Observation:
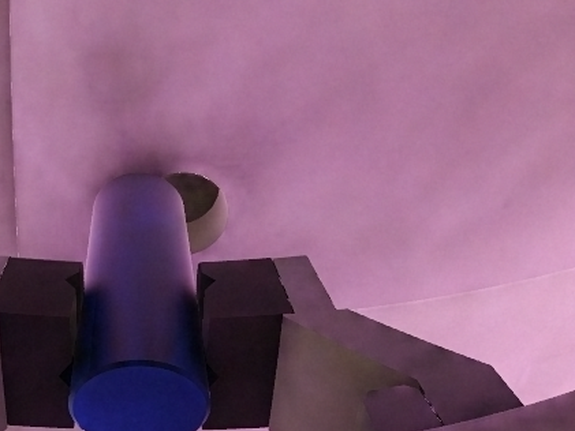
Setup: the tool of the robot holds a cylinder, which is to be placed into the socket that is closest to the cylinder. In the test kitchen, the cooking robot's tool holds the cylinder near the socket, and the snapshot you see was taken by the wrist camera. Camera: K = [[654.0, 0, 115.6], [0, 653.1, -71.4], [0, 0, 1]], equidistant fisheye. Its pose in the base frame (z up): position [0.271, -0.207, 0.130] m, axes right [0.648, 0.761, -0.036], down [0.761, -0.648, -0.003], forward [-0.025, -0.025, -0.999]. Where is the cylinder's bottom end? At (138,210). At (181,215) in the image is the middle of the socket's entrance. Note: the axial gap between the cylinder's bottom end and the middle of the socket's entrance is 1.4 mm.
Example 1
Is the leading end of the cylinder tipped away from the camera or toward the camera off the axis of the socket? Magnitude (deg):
Toward, 5 degrees

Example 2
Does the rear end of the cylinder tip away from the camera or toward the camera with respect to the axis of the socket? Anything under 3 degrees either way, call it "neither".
Away

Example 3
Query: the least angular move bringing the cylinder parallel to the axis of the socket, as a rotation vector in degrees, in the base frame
[-3, -4, 0]

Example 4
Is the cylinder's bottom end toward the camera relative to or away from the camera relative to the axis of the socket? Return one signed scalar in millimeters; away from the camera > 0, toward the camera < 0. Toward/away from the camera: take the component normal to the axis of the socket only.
-2.2

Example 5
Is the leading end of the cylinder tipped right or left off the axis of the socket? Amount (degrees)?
0 degrees

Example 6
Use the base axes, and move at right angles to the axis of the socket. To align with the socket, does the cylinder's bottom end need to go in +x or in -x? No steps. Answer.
+x

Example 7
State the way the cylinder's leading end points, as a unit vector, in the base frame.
[-0.07, 0.05, -1.00]

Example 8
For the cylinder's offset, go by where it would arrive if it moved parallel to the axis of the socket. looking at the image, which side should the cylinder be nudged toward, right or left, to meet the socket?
right

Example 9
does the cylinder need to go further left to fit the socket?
no

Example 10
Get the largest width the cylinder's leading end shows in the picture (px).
91 px

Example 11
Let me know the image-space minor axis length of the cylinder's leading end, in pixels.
76 px

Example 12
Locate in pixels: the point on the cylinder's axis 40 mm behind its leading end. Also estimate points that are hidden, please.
(138,360)

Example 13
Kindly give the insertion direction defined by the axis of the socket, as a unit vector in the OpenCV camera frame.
[0.04, 0.00, 1.00]

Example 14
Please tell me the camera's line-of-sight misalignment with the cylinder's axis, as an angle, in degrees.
29 degrees

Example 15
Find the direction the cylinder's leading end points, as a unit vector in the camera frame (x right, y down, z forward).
[0.03, -0.08, 1.00]

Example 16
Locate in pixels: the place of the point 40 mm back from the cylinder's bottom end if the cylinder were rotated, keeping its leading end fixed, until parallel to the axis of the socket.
(137,340)

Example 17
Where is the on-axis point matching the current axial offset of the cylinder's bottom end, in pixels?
(182,218)

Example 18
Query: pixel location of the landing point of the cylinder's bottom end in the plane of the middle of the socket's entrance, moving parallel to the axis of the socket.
(138,207)

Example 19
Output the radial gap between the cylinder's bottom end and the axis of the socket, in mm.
7.9 mm
